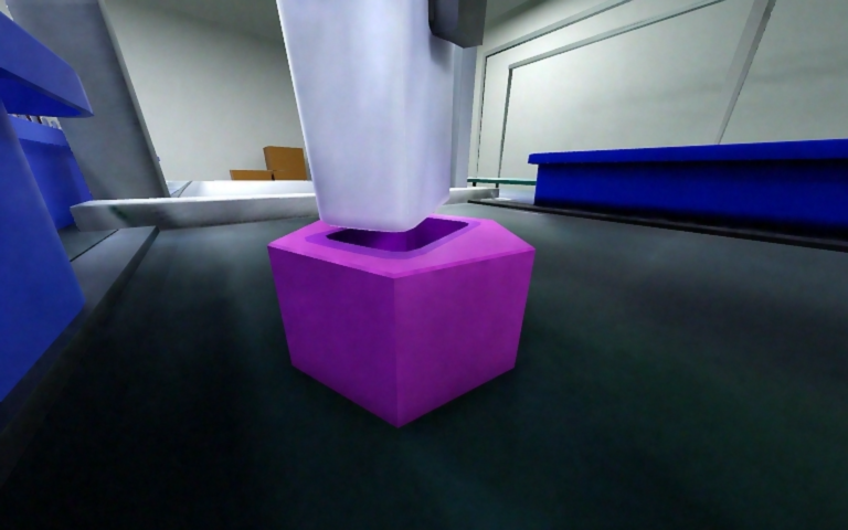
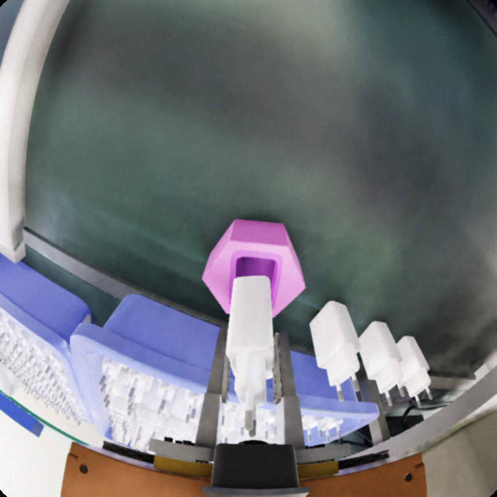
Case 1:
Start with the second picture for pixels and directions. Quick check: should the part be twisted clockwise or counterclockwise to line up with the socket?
clockwise
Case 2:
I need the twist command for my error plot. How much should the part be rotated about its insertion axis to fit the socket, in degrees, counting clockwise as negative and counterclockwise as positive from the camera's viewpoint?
-11°
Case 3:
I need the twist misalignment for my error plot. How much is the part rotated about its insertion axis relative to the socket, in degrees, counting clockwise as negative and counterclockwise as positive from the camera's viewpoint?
11°
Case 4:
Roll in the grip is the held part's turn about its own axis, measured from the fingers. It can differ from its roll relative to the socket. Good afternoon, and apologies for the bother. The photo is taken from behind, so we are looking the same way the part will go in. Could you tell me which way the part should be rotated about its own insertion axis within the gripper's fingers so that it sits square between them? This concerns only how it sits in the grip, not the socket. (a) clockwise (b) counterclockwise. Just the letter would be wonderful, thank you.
a
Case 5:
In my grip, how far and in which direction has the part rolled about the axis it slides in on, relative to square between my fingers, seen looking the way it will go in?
8° counterclockwise
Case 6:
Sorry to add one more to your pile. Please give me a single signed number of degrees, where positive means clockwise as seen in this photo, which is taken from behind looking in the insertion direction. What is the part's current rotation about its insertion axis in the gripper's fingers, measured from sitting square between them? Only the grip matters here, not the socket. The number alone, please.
-8
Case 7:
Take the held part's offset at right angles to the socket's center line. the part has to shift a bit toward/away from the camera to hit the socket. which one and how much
toward, 5.7 mm
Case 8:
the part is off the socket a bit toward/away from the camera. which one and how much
away, 5.7 mm
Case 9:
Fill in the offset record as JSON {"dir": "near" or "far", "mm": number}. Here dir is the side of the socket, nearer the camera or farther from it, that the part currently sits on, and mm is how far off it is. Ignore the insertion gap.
{"dir": "far", "mm": 5.7}
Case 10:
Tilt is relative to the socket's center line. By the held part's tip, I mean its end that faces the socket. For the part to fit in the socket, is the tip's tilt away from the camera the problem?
No
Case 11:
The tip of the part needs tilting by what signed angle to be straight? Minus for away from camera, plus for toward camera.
-6°
